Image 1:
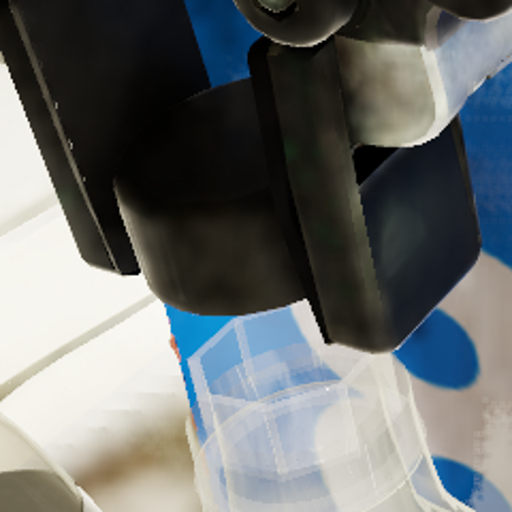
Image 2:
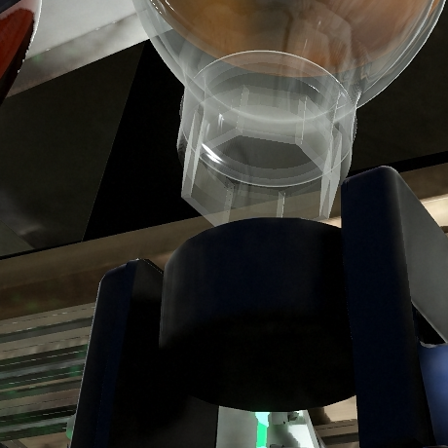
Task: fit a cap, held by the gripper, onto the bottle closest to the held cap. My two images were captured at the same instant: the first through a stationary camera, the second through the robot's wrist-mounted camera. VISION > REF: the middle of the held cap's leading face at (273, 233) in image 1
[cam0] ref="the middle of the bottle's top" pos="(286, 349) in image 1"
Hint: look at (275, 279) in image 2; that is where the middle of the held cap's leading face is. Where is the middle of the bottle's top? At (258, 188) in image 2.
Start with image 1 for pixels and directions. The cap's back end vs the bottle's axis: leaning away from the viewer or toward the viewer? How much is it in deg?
5.4° toward
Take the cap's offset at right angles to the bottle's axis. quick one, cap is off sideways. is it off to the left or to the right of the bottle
to the right
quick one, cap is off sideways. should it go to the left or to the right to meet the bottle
to the left
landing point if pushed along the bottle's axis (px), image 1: (302, 362)
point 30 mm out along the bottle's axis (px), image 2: (237, 360)
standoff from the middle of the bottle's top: 17.4 mm
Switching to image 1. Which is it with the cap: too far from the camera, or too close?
Too close to the camera, 3.6 mm.
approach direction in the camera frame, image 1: [0.15, 0.91, 0.39]
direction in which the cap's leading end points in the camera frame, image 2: [-0.03, -0.78, 0.62]
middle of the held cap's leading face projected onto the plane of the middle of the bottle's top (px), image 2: (284, 186)
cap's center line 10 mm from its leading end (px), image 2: (275, 346)
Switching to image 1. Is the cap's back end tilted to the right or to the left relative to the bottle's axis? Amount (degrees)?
5.1° left
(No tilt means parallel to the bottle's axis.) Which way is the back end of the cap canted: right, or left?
It's canted left.
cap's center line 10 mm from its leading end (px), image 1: (248, 159)
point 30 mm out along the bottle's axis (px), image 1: (234, 123)
